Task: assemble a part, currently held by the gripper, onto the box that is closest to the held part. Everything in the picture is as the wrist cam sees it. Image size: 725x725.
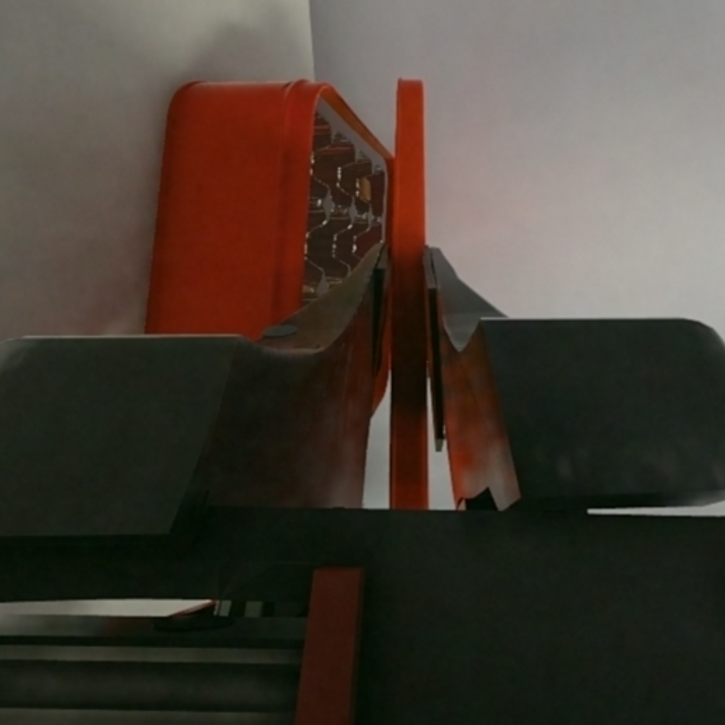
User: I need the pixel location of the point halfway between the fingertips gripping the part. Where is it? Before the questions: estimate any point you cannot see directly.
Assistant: (407, 239)
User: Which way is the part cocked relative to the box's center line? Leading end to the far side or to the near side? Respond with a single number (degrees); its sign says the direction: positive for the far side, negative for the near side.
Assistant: -7
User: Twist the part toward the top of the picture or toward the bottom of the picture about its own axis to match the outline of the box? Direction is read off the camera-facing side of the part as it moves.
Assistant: Down
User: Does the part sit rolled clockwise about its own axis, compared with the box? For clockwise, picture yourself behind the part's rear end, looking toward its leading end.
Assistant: Yes
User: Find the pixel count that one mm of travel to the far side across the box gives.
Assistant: 0.4
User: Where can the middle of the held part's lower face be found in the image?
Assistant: (404, 300)
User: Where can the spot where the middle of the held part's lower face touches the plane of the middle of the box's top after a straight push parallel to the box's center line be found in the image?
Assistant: (363, 297)
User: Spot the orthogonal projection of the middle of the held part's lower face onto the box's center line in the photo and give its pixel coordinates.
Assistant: (405, 286)
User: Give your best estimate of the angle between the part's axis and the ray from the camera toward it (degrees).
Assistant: 87
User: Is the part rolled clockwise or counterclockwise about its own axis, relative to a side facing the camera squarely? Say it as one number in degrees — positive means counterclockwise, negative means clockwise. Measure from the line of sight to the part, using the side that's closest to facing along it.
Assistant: -10
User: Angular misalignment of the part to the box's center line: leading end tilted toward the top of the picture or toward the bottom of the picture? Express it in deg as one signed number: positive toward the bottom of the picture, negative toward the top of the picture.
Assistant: 4
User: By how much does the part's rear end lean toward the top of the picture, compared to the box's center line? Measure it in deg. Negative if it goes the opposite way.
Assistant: 4
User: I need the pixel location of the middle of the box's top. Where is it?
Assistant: (365, 284)
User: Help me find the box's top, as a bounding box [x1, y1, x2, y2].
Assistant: [278, 63, 400, 588]
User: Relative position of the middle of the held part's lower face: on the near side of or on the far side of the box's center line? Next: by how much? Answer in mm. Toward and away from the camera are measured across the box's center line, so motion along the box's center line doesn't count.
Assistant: Hard to tell from this view: probably between 8.0 mm to the near side and 5.0 mm to the far side. I'd look again from closer, or from another side.
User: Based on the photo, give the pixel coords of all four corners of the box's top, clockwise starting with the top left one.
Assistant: (314, 63), (400, 162), (389, 389), (278, 588)
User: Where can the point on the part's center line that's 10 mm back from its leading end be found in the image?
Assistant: (421, 299)
